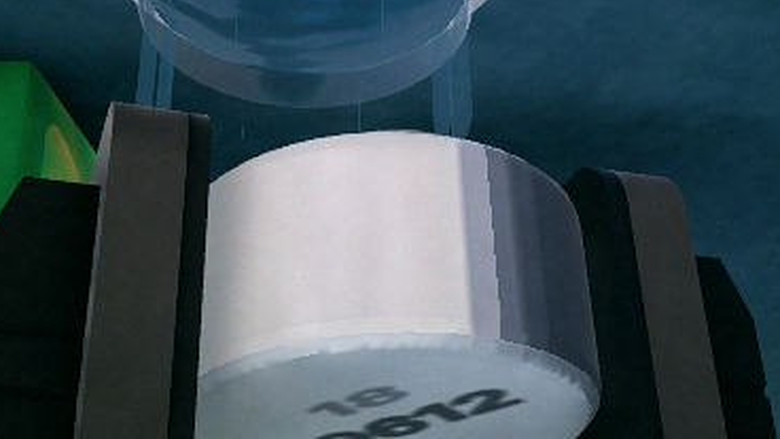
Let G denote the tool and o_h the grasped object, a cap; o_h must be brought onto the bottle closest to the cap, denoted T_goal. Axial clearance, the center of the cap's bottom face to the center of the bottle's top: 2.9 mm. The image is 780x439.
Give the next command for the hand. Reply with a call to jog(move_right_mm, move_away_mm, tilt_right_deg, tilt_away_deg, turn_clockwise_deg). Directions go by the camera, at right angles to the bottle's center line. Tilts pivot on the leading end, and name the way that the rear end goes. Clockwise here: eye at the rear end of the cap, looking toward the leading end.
jog(-5.7, -7.3, -1, 0, 0)
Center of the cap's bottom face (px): x=379, y=230
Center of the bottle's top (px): x=304, y=148
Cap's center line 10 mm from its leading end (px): x=383, y=351
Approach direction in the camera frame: [-0.04, -0.84, 0.54]
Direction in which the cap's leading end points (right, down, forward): [-0.05, -0.84, 0.54]
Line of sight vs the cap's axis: 62 degrees
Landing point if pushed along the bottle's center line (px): x=379, y=198
